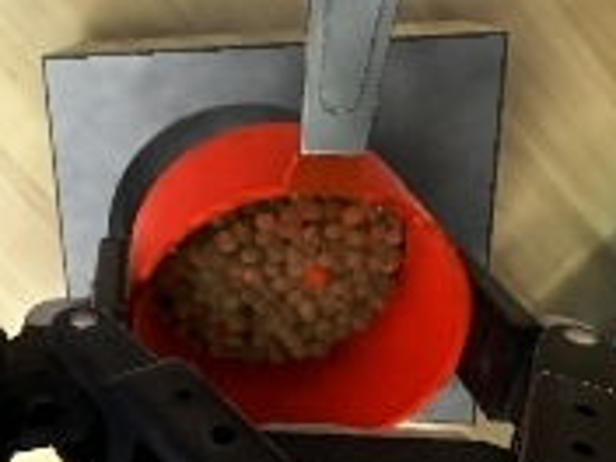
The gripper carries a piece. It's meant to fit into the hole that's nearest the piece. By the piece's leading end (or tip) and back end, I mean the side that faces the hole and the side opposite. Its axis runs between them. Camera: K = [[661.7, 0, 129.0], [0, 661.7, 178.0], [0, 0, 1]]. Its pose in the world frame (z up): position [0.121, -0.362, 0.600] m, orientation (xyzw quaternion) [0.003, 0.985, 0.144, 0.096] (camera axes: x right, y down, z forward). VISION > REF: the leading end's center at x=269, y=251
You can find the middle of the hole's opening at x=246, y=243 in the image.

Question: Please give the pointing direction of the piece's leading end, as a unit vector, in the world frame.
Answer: [0.16, -0.17, -0.97]
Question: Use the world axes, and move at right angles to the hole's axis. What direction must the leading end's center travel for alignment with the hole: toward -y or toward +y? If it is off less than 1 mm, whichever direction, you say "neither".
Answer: +y
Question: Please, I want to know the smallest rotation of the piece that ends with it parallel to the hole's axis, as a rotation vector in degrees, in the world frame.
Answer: [10, 9, 0]
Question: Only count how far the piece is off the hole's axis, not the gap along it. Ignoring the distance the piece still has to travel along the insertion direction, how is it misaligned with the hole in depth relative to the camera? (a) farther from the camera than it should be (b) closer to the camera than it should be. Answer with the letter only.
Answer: b
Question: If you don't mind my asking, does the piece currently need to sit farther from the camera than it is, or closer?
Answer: farther
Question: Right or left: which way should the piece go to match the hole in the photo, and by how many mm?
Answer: Left, 6 mm
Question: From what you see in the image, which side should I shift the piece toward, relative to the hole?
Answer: The left
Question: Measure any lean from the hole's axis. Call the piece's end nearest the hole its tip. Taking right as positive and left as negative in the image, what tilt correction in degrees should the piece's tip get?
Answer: 9°
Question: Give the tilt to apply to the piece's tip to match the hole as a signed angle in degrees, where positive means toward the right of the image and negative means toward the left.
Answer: +9°
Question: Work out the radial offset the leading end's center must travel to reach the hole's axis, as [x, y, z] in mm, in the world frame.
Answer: [6.1, 2.6, 0.0]
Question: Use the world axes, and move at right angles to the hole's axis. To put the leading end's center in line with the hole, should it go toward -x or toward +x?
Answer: +x
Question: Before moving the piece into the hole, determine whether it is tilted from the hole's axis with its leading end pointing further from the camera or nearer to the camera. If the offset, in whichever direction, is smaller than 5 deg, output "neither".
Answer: Nearer
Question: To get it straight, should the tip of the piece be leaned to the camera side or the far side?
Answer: Lean it 10° to the far side.
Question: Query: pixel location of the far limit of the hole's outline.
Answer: x=245, y=368
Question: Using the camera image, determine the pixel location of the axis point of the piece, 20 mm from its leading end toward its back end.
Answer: x=284, y=297
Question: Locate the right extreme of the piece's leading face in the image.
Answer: x=411, y=243
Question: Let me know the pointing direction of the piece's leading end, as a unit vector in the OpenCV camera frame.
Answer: [0.02, -0.45, 0.90]
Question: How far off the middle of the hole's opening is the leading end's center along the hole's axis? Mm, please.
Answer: Can't tell exactly from this far: roughly 1 to 21 mm. A closer look would help.
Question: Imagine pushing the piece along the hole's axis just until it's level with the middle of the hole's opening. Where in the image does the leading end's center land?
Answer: x=269, y=235
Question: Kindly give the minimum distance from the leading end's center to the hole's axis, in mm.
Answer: 7
